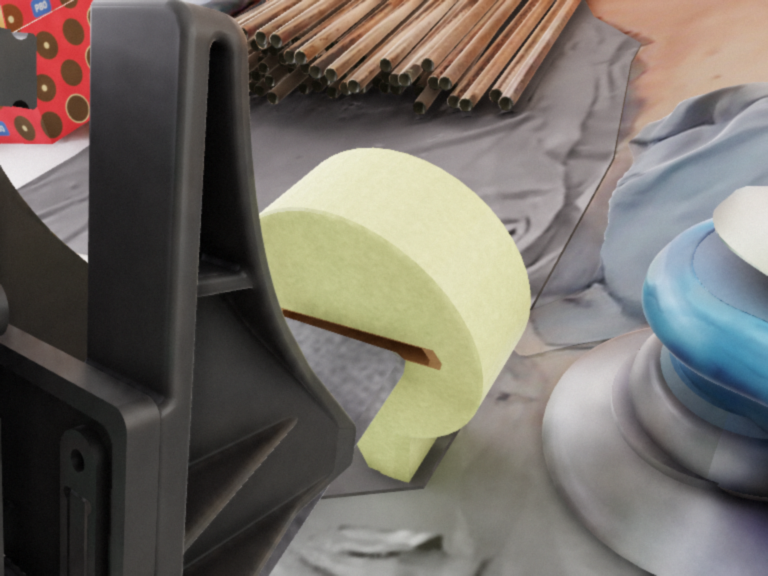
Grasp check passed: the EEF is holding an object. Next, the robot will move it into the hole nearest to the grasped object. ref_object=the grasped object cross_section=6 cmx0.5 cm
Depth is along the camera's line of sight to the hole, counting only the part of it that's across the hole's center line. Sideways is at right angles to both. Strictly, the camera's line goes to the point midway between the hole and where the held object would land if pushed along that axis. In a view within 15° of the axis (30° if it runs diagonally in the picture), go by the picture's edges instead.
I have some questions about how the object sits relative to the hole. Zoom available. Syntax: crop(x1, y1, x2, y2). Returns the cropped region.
crop(150, 230, 470, 550)
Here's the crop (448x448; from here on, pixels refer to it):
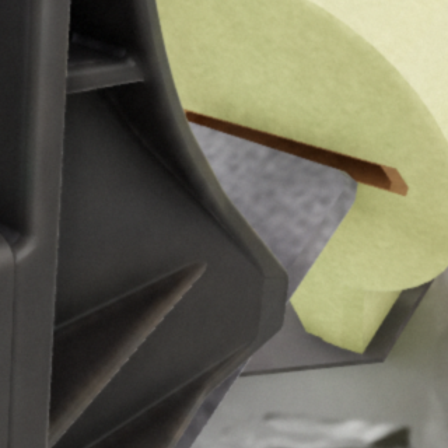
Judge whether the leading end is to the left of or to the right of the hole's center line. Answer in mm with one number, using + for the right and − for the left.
-4.2
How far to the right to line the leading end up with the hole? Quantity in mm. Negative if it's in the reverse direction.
4.2
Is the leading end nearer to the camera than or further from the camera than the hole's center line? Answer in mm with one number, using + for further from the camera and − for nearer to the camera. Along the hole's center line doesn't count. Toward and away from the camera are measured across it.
-4.6
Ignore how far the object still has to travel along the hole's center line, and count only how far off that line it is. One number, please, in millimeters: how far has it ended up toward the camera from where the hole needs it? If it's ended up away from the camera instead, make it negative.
+4.6 mm
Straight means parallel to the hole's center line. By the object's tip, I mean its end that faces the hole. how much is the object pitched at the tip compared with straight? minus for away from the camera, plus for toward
+4.6°
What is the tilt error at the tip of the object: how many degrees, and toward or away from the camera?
4.6° toward the camera
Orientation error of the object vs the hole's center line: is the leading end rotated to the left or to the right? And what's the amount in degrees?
2.9° left
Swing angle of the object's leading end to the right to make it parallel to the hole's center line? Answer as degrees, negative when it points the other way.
2.9
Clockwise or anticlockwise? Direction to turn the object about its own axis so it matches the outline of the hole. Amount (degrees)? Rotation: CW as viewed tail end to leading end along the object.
1.3° anticlockwise
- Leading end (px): (256,142)
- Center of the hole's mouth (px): (276,146)
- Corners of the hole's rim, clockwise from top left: (174,107), (389,168), (393,191), (182,128)
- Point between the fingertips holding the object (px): (165,244)
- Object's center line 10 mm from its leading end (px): (231,174)
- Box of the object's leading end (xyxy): [166, 112, 358, 177]
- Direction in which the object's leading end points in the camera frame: [0.51, -0.66, 0.56]
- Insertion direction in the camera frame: [0.51, -0.59, 0.62]
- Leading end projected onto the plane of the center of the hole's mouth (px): (270,126)
